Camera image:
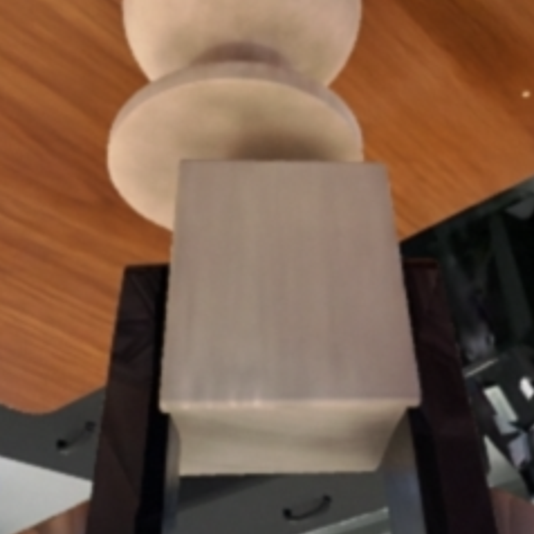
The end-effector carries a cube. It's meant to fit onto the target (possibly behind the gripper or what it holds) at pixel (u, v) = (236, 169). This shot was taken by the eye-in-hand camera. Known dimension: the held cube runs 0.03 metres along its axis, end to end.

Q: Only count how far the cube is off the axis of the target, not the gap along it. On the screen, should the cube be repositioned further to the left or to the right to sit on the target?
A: It should be repositioned further to the left.
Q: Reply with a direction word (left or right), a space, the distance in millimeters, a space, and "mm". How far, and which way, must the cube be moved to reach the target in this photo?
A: left 6.1 mm
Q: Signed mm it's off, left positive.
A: -6.1 mm
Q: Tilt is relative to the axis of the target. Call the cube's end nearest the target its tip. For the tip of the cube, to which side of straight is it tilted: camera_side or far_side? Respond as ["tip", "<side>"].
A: ["tip", "camera_side"]
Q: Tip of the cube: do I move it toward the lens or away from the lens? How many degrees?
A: Away from the lens, 7°
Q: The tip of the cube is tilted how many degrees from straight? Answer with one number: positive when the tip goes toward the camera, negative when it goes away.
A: +7°
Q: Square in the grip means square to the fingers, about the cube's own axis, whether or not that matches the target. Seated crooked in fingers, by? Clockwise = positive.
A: +3°
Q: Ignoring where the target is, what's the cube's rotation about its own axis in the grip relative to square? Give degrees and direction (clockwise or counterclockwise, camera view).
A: 3° clockwise
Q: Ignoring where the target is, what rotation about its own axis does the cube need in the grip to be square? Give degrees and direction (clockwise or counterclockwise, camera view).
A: 3° counterclockwise
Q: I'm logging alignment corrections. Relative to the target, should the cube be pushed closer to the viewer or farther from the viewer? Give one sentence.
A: It should be pushed farther from the viewer.
